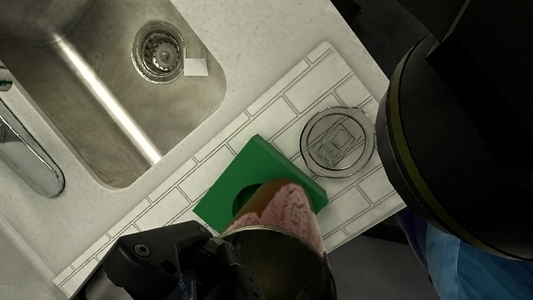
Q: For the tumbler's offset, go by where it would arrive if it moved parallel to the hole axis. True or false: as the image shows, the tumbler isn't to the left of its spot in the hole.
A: True

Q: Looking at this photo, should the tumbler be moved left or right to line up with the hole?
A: It should be moved left.

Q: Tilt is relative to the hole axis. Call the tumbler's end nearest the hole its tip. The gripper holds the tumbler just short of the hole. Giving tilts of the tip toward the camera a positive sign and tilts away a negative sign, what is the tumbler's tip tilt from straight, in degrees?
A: -2°

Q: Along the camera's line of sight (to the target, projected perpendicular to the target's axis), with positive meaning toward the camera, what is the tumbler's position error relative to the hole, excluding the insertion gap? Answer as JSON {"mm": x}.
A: {"mm": 19.6}
